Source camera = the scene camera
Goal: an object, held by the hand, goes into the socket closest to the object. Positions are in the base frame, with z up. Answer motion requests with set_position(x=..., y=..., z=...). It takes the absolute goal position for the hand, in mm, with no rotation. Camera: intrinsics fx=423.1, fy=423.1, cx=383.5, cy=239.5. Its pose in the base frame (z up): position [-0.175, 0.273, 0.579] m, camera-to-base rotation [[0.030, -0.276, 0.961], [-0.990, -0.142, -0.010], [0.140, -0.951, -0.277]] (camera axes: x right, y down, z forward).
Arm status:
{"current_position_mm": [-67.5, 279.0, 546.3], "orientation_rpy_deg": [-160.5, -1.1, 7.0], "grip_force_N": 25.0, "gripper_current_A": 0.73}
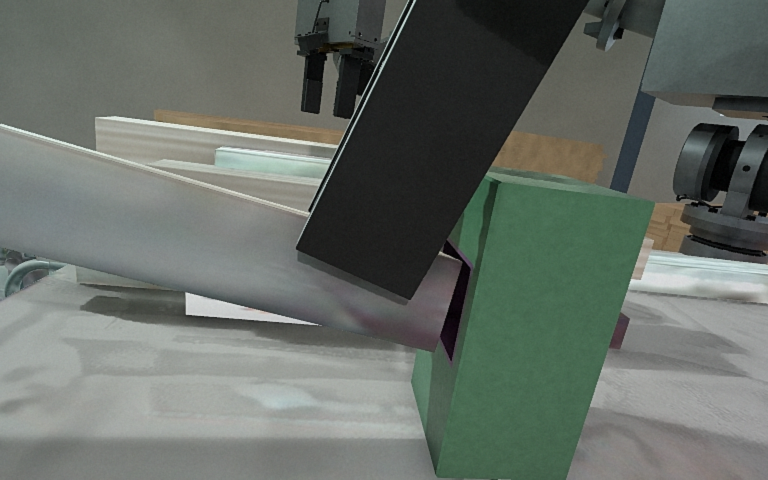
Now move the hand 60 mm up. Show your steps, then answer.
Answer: Now at [-67.5, 279.0, 546.3]
Move by [0.0, 0.0, 60.0]
x: -67.5 + 0.0 = -67.5
y: 279.0 + 0.0 = 279.0
z: 546.3 + 60.0 = 606.3
Final answer: set_position(x=-67.5, y=279.0, z=606.3)
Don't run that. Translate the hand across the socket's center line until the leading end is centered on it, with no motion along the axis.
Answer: set_position(x=-64.2, y=279.4, z=545.6)
